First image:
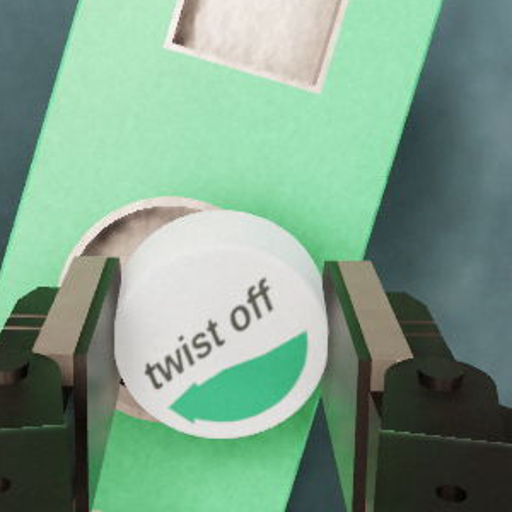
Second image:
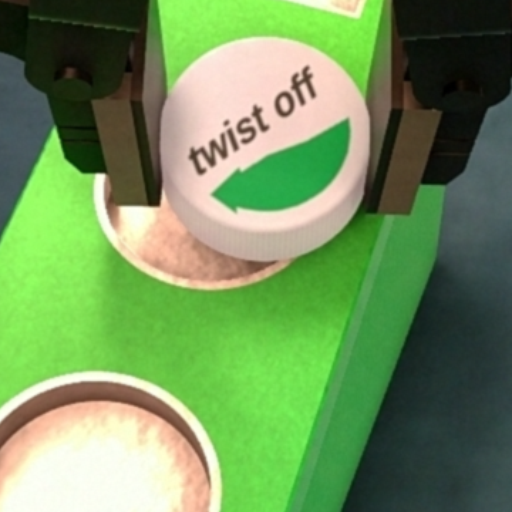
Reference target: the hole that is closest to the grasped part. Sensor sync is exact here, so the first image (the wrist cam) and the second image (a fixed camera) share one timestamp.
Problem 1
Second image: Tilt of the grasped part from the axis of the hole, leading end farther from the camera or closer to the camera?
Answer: Farther
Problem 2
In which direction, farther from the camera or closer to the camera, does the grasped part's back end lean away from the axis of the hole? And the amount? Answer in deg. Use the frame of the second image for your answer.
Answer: Closer, 12°
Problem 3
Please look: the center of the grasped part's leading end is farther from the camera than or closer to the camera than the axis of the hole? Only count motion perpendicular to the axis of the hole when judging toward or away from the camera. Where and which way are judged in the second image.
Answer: Farther
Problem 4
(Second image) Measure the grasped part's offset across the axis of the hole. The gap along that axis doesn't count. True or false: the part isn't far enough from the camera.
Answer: False
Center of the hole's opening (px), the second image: (211, 187)
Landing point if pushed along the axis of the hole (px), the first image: (220, 299)
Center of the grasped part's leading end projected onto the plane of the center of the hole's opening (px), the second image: (263, 179)
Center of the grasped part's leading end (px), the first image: (221, 307)
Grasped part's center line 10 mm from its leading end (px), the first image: (221, 337)
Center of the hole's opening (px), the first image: (169, 310)
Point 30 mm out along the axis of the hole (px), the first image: (160, 368)
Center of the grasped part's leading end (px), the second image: (264, 162)
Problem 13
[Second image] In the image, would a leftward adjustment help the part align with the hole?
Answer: Yes
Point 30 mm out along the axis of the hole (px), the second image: (209, 71)
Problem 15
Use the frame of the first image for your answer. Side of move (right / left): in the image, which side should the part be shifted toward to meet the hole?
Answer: Left
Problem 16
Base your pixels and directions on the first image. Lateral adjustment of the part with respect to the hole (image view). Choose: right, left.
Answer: Left
